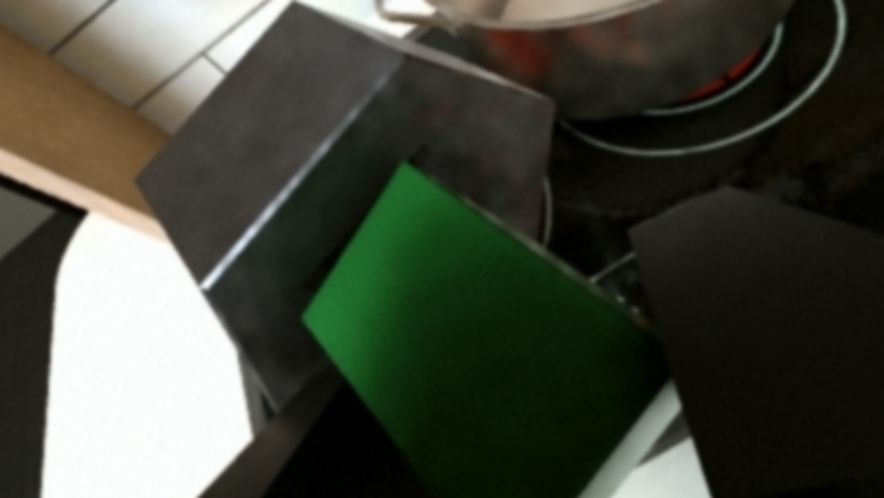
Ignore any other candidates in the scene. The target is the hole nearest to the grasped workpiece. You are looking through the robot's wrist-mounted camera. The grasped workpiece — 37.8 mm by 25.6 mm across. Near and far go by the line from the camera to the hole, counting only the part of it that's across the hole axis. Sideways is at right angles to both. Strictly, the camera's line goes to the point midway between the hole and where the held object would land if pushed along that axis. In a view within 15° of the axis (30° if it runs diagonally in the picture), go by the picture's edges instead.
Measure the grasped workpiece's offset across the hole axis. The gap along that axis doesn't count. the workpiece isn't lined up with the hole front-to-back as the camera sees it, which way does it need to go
back, away from the camera
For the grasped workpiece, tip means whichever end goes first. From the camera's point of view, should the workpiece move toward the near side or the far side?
Toward the far side.
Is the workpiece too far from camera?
No
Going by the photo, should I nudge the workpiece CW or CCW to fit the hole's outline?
Nudge it 11° CW.
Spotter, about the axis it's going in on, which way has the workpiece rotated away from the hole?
Counterclockwise
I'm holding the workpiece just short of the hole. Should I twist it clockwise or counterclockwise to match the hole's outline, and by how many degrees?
Clockwise, 11 degrees.
